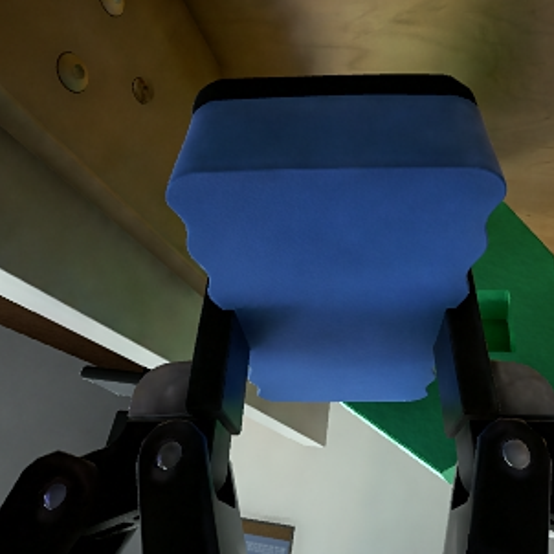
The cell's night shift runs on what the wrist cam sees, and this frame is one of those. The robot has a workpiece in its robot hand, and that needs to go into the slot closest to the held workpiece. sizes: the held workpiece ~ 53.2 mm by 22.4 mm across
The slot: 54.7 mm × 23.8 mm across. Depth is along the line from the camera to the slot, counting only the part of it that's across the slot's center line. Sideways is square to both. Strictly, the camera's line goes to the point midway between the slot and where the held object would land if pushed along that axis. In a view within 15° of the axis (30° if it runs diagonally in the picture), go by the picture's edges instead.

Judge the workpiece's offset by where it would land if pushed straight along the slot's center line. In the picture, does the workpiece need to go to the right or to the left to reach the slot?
It needs to go to the right.

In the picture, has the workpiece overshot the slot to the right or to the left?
It has overshot to the left.

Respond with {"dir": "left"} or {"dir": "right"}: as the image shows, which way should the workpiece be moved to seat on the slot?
{"dir": "right"}

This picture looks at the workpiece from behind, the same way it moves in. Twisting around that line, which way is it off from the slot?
Counterclockwise.

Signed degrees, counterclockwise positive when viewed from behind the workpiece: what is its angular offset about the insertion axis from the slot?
+6

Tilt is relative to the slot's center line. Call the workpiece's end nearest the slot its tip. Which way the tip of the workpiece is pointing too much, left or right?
It points too much to the left.

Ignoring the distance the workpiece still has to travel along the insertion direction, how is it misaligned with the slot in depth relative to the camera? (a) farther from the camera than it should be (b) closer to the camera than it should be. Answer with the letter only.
b
